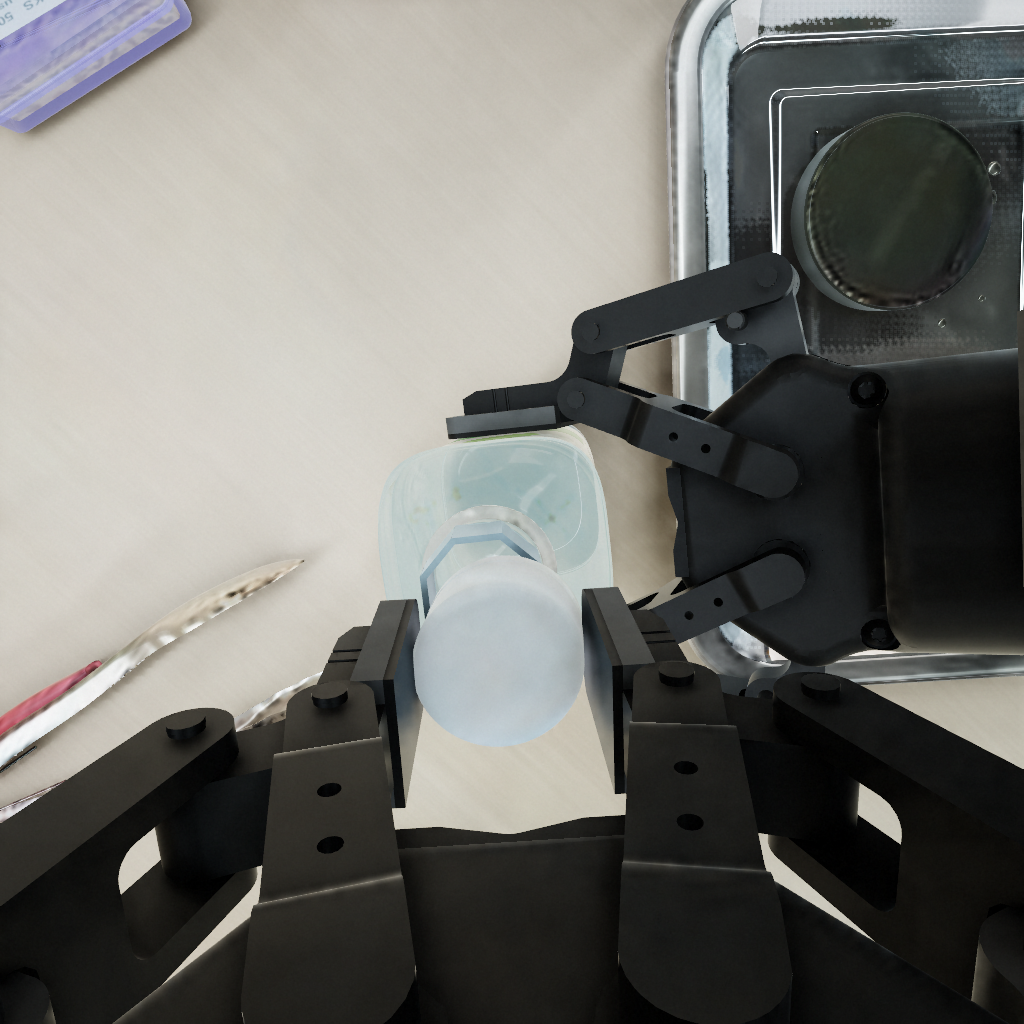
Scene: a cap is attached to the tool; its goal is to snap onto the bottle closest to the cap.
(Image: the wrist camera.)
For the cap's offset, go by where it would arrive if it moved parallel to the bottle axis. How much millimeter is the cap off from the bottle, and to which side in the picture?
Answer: 4.5 mm to the right
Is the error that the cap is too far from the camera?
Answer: Yes
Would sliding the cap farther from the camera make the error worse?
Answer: Yes
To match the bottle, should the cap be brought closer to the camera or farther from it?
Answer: Closer
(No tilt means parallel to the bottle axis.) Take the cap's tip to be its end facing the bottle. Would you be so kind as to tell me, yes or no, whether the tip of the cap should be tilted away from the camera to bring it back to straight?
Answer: Yes
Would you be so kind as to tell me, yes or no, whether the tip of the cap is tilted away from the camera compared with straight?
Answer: No
